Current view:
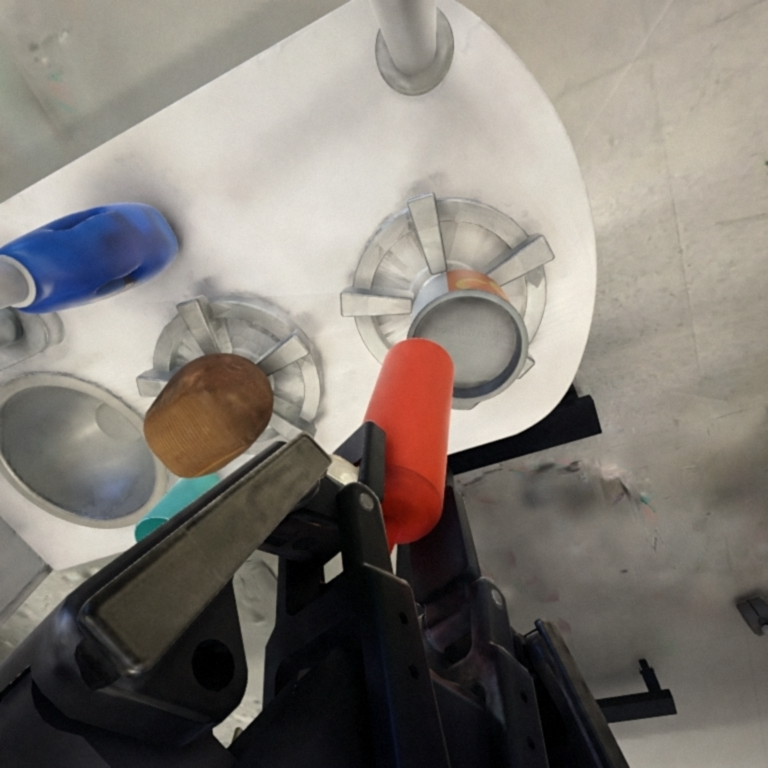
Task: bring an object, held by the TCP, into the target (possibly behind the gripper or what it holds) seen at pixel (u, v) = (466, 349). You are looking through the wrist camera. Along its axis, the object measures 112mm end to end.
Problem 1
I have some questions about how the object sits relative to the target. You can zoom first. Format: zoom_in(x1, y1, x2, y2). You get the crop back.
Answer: zoom_in(210, 190, 610, 590)
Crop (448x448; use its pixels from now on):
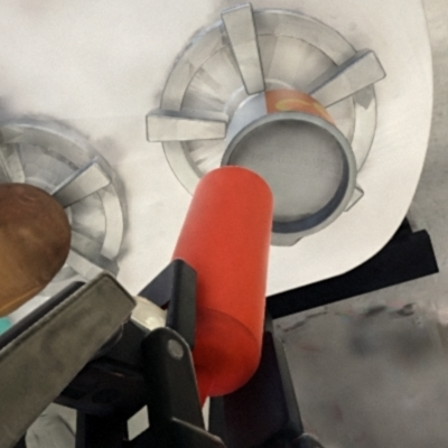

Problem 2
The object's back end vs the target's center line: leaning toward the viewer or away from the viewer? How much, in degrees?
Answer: Away, 8 deg

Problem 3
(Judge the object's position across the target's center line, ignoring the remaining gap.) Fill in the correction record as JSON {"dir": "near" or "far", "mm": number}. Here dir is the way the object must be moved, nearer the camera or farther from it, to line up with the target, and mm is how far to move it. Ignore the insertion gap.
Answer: {"dir": "far", "mm": 6.0}

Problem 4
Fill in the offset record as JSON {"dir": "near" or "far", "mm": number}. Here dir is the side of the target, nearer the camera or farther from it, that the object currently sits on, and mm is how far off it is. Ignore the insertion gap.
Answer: {"dir": "near", "mm": 6.0}

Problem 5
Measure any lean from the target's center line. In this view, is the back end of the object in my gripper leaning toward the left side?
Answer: Yes

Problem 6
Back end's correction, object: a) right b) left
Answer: a

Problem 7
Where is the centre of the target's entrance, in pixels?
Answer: [286, 178]

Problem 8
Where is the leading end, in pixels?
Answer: [233, 199]

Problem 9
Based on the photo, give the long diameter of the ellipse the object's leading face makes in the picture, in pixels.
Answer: 79 px

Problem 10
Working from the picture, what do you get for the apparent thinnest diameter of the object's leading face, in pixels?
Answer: 66 px

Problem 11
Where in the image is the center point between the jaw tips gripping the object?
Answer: [209, 315]

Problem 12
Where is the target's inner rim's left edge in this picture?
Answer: [226, 185]

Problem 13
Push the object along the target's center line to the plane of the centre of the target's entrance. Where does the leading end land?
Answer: [234, 173]

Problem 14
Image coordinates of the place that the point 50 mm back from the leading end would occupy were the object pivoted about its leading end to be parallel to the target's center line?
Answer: [232, 258]
